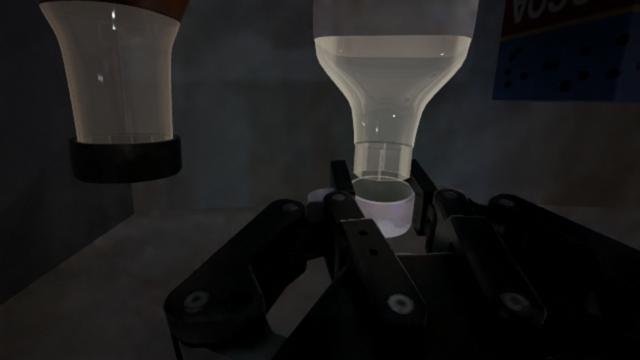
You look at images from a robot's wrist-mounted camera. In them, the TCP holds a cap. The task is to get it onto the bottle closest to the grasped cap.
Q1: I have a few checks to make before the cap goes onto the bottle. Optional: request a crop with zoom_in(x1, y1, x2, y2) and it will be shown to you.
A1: zoom_in(310, 140, 420, 250)
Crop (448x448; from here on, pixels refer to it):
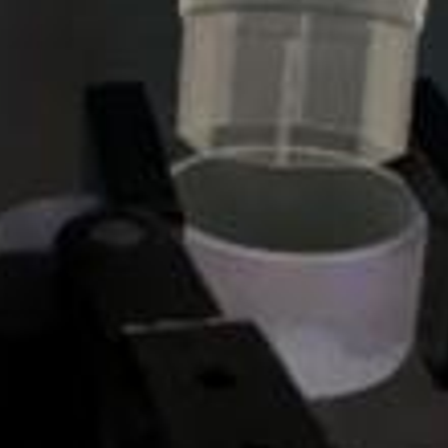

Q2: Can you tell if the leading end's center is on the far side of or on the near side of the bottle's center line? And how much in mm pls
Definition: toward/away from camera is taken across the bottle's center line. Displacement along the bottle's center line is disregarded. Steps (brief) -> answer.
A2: Leading end at (287, 198), bottle at (289, 143)
Gap along the axis ≈ 5.6 mm
Pushed straight on, it lands at (291, 148)
Its miss has a component of 5.3 px to the near side
Scale that way ≈ 1.87 px/mm
Offset = 5.3 / 1.87 = 2.8 mm
=> 2.8 mm to the near side

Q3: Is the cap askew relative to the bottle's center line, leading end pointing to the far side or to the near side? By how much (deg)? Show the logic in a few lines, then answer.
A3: Leading end at (287, 198)
10 mm back along its center line: (281, 278)
If it were straight, that would be at (280, 284)
The difference has a component of 4.9 px to the far side
At about 2.67 px/mm, that's 4.9 / 2.67 = 1.8 mm
Its tail end leans asin(1.8 / 10) = 10° that way, so its leading end points to the near side
=> 10° to the near side

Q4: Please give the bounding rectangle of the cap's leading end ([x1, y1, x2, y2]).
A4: [149, 144, 429, 262]

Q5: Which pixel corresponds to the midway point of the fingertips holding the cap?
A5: (250, 149)

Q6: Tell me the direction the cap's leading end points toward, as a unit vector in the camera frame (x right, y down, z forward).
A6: [0.00, -0.92, -0.40]
